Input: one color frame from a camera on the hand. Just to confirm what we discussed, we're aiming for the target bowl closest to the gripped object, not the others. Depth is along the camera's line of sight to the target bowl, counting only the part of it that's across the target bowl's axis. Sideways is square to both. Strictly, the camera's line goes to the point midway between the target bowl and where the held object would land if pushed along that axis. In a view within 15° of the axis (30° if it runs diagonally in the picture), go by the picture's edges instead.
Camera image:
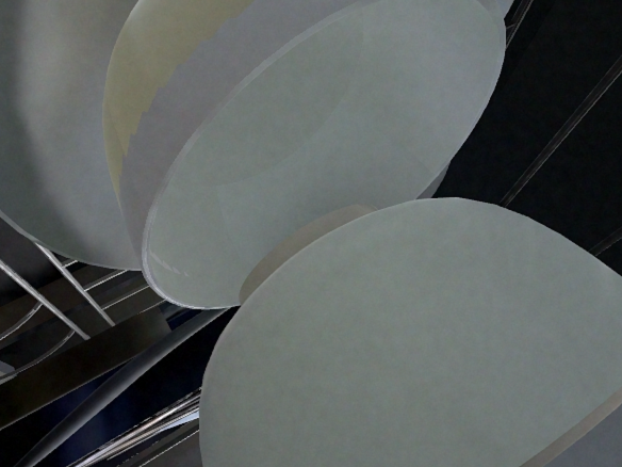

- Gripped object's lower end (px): (310, 260)
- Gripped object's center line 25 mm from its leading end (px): (359, 330)
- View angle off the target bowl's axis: 65°
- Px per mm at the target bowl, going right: 3.6
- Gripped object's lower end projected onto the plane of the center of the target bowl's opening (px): (292, 234)
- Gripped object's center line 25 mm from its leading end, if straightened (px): (360, 329)
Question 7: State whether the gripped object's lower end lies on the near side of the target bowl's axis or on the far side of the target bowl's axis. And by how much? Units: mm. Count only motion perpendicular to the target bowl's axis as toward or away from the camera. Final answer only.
10.0 mm to the far side
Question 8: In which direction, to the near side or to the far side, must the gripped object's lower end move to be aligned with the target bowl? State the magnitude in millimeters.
10.0 mm to the near side
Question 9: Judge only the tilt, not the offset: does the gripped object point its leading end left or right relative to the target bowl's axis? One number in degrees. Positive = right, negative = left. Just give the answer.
0
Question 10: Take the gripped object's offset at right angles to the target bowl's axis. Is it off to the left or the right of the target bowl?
left
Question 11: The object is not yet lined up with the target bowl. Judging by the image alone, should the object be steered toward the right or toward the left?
Toward the right
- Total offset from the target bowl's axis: 20.6 mm
